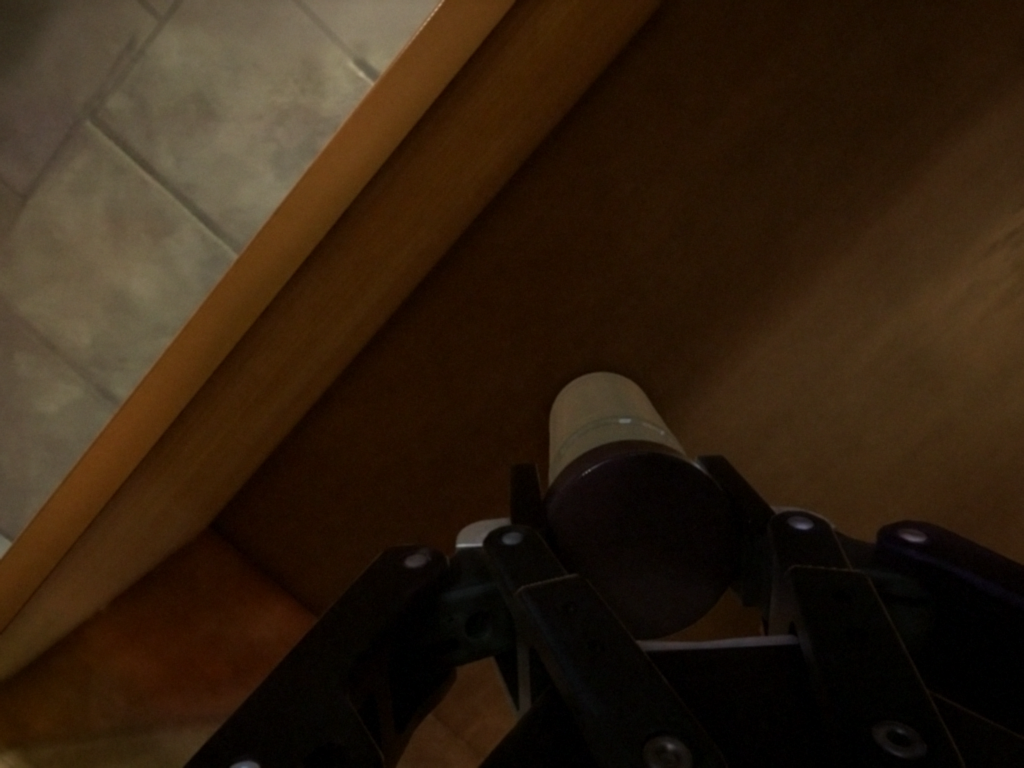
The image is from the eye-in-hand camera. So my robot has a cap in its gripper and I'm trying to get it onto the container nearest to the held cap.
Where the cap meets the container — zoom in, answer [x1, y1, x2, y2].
[540, 360, 840, 660]
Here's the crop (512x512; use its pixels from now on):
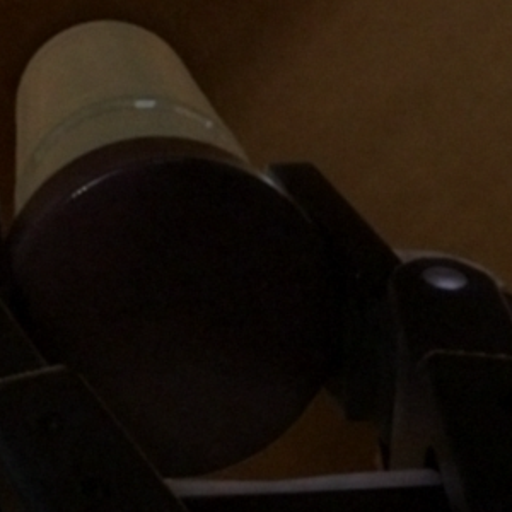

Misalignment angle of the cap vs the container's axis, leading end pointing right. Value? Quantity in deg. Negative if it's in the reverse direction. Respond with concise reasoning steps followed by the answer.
Leading end at (153, 288)
10 mm back along its center line: (168, 318)
If it were straight, that would be at (162, 320)
The difference has a component of 7.2 px right
At about 7.74 px/mm, that's 7.2 / 7.74 = 0.9 mm
Its tail end leans asin(0.9 / 10) = 5° that way, so its leading end points left
Final answer: -5

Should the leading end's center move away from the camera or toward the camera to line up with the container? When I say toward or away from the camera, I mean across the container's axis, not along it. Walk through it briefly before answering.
Leading end at (153, 288), container at (144, 240)
Gap along the axis ≈ 22.3 mm
Pushed straight on, it lands at (137, 230)
Its miss has a component of 10.9 px toward the camera
Scale that way ≈ 5.94 px/mm
Offset = 10.9 / 5.94 = 1.8 mm
Final answer: Away

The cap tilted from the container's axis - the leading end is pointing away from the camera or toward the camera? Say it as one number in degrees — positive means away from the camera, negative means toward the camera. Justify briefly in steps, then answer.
If it were straight, the cap would be seen about 25° from end-on
It's seen about 24° from end-on
Its tail end leans 25 - 24 = 1° toward the camera, so its leading end points away from the camera
Final answer: 1
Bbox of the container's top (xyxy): [23, 123, 267, 352]
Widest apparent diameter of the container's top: 244 px
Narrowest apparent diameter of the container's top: 224 px
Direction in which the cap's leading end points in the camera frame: [-0.02, -0.15, 0.99]
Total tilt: 5°
